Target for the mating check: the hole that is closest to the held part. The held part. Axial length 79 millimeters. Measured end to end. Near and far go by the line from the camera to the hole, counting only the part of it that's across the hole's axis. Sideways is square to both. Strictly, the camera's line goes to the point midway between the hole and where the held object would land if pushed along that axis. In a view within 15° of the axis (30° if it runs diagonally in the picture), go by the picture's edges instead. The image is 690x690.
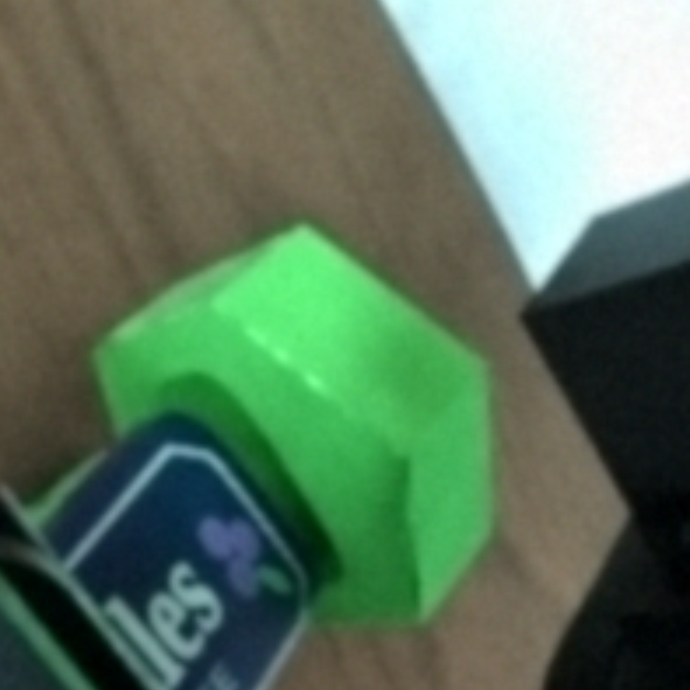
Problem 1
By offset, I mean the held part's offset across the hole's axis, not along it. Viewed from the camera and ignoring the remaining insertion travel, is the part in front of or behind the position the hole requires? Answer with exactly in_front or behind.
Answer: behind

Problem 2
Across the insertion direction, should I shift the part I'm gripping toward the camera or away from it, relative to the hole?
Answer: I should shift it toward the camera.

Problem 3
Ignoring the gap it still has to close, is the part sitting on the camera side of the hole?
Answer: No

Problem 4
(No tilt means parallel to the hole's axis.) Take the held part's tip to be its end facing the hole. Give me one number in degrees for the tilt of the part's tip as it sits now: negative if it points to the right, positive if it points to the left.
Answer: +7°

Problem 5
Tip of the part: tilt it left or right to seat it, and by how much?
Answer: Right by 7°

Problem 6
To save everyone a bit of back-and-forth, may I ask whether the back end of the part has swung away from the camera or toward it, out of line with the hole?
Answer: Toward

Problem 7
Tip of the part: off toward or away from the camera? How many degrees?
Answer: Away, 8°

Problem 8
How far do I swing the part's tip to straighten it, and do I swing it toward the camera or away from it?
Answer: 8°, toward the camera
